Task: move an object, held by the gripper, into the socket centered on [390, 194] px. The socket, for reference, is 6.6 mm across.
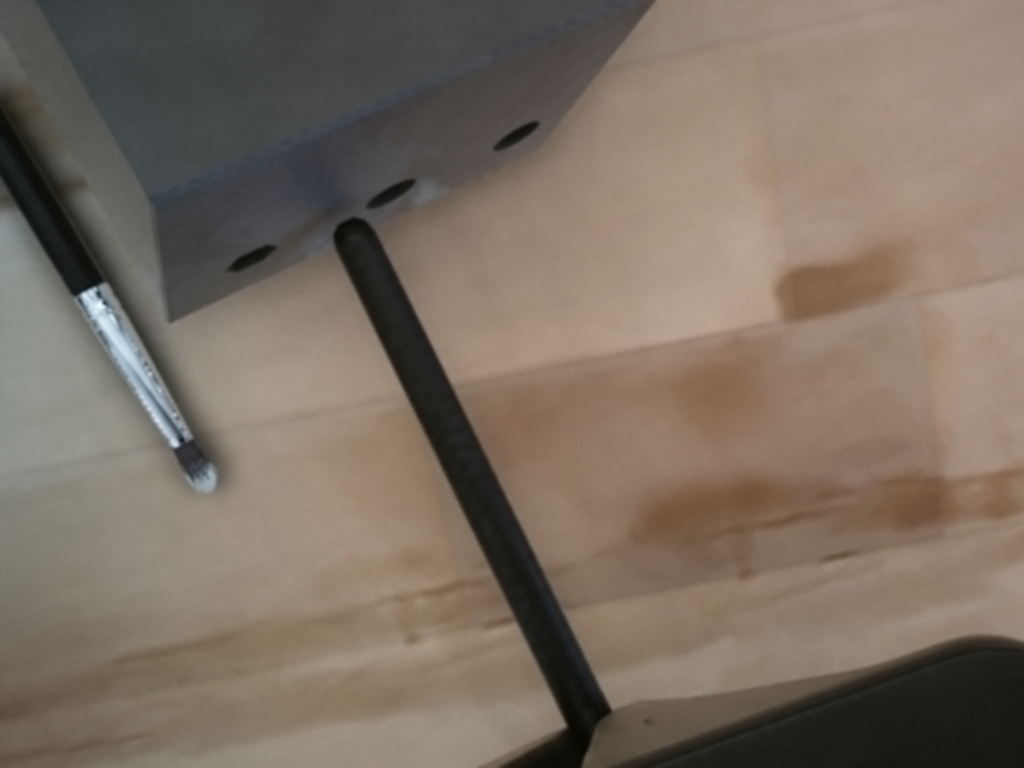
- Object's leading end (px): (345, 220)
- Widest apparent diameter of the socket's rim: 57 px
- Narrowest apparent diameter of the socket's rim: 13 px
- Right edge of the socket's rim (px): (415, 180)
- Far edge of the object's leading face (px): (346, 219)
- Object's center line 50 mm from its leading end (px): (533, 599)
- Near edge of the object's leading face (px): (345, 221)
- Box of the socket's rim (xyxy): [365, 179, 415, 209]
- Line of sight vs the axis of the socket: 77°
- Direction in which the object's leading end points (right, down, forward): [-0.41, -0.88, -0.24]
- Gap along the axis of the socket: 1.6 mm
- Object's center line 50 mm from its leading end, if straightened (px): (573, 620)
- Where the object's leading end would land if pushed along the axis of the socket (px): (338, 207)
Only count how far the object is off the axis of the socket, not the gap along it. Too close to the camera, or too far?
Too close.
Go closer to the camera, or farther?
Farther.
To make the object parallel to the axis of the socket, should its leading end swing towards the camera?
No
